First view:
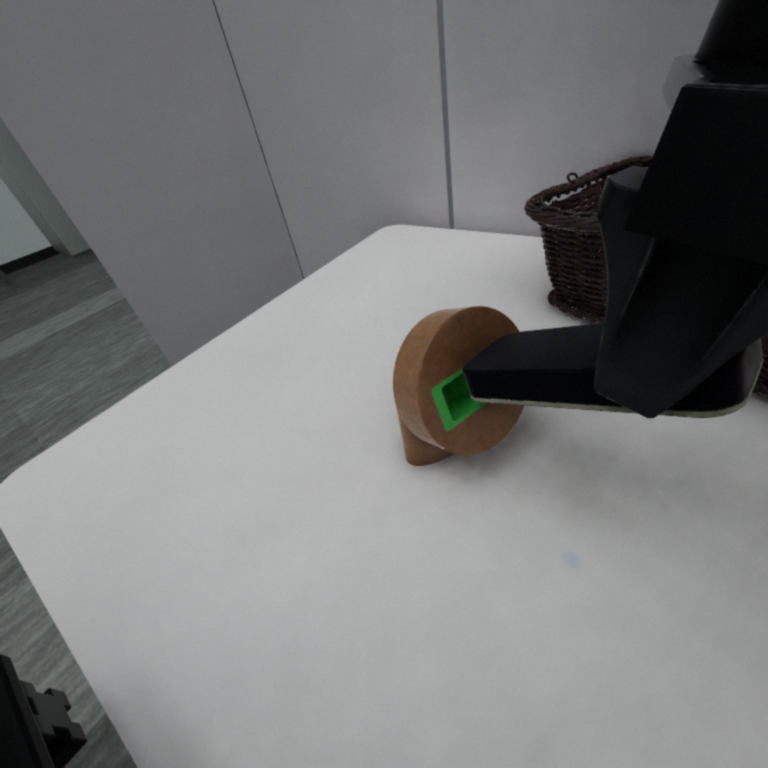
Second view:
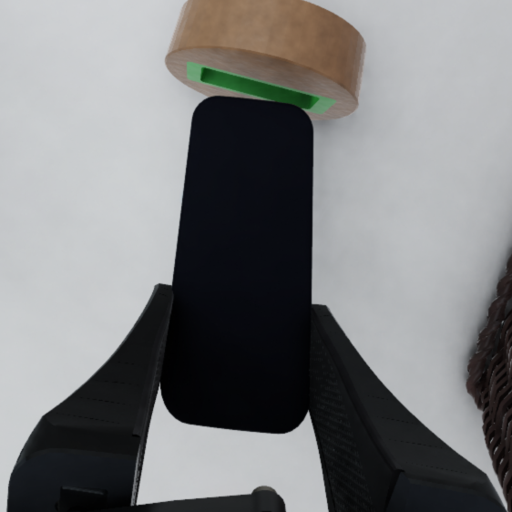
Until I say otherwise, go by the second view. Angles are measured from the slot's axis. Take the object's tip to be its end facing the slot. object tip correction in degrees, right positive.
9
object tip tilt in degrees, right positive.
-9
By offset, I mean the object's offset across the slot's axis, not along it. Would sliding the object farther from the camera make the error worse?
No
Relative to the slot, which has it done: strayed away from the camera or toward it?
toward
